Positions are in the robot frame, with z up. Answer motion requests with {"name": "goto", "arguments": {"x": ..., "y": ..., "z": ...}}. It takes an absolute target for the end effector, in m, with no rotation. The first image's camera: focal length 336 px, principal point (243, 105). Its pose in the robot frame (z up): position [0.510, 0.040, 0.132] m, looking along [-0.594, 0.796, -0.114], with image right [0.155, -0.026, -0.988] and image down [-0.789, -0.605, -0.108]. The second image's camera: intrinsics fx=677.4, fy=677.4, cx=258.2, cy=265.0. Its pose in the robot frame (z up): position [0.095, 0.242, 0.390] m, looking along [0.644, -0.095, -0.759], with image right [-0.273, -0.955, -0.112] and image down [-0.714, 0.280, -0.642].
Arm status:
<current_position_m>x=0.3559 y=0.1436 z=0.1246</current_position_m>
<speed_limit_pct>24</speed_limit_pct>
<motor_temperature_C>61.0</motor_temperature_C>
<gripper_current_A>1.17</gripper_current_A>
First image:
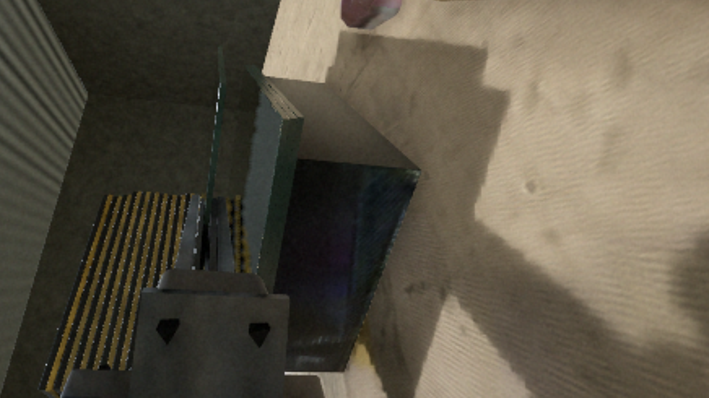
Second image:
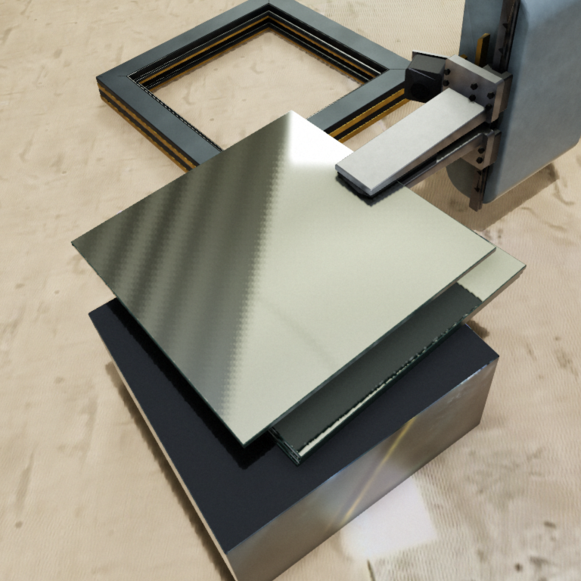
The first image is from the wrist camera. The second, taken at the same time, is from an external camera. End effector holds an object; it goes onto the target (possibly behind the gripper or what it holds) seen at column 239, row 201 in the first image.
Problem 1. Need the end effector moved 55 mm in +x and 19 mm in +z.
{"name": "goto", "arguments": {"x": 0.4109, "y": 0.1436, "z": 0.1436}}

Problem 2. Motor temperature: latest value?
61.0 C
